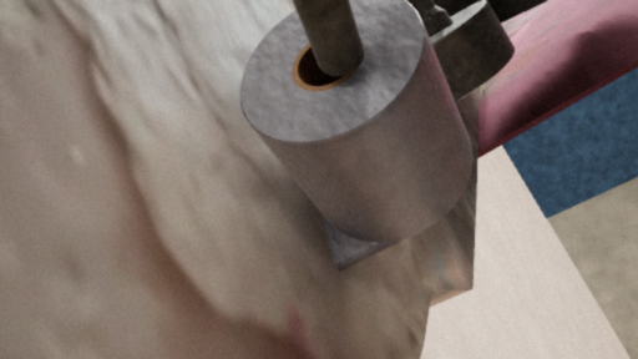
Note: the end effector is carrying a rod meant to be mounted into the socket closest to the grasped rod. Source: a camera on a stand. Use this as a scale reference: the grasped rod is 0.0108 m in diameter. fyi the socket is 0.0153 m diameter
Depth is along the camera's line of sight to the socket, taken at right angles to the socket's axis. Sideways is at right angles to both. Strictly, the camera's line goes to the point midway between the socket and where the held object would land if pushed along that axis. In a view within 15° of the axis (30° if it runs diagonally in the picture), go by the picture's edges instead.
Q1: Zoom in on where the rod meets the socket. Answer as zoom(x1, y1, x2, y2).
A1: zoom(280, 0, 450, 170)
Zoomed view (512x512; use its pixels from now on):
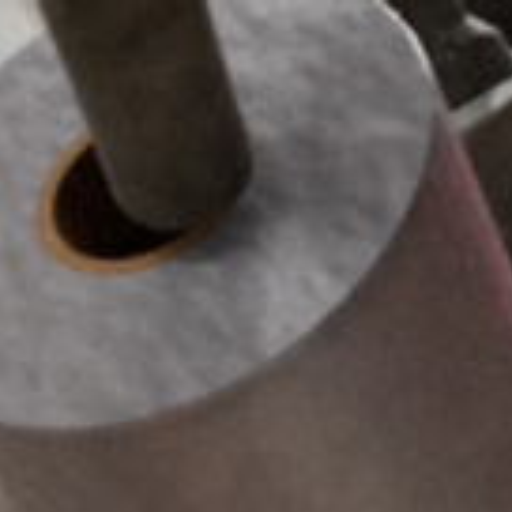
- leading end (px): (185, 177)
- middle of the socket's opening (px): (141, 182)
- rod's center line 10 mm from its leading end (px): (152, 83)
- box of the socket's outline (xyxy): [53, 108, 233, 260]
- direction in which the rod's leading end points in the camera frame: [0.26, 0.51, 0.82]
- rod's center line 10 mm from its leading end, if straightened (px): (132, 84)
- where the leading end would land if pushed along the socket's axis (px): (202, 208)

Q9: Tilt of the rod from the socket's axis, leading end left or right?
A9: left

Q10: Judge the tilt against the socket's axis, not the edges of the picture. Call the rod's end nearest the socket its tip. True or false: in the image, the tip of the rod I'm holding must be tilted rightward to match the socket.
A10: True

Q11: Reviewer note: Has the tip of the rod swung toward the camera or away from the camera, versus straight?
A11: The tip has swung 5° away from the camera.

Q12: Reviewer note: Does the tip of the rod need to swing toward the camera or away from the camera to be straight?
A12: The tip needs to swing 5° toward the camera.

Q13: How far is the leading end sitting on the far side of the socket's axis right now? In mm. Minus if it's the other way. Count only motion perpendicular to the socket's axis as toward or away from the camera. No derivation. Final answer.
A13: -6.1

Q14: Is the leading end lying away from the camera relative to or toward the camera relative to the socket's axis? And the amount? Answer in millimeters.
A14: 6.1 mm toward
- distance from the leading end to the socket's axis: 6.9 mm
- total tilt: 9°
